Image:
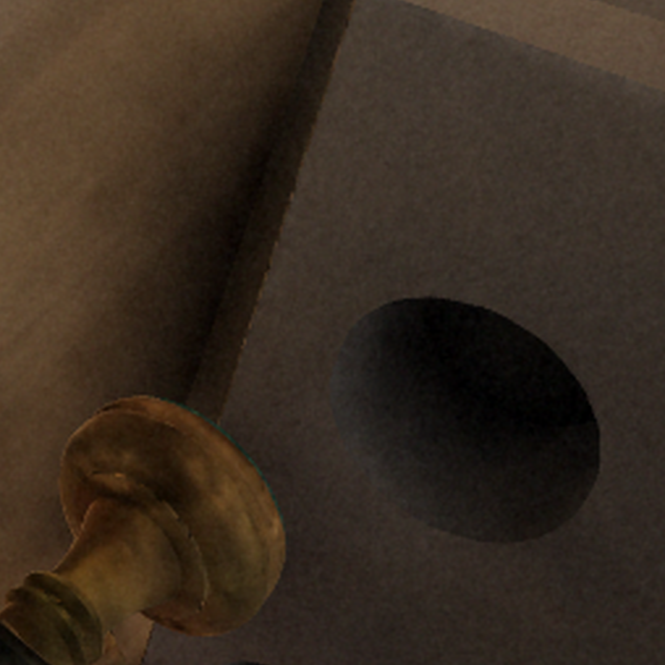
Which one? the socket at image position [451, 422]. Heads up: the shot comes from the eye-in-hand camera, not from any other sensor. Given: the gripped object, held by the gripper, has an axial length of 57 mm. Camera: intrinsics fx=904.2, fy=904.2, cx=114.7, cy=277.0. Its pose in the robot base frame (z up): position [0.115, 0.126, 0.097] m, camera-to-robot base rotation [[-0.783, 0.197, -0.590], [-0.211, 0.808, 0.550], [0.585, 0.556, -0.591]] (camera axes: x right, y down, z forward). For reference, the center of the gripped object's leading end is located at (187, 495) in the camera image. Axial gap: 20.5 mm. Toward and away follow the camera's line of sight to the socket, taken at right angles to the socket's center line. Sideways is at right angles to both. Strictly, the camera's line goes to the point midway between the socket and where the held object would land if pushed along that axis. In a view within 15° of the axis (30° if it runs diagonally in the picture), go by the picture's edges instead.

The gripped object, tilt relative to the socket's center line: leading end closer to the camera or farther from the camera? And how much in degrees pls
Closer, 3 degrees
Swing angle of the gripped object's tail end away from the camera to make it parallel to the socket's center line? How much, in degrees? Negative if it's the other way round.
-3
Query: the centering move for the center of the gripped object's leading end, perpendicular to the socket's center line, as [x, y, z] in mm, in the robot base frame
[-5.5, -18.6, 21.8]
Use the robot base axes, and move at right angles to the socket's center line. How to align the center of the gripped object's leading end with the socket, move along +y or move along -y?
-y
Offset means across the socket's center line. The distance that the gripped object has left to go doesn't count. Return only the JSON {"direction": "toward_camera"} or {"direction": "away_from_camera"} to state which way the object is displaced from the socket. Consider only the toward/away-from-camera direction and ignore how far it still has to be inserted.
{"direction": "away_from_camera"}
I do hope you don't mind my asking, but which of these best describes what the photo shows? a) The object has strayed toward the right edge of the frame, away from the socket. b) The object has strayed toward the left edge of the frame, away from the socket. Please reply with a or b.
b
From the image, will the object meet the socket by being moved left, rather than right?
No
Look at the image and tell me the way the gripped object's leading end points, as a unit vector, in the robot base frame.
[-0.97, -0.06, -0.25]
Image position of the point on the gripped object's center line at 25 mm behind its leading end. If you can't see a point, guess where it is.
(64, 613)
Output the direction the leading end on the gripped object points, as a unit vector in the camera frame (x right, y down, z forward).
[0.62, -0.38, 0.69]
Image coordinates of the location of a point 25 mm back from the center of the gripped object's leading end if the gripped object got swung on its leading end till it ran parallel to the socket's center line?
(64, 604)
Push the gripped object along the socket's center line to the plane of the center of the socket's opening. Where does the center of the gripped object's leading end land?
(263, 428)
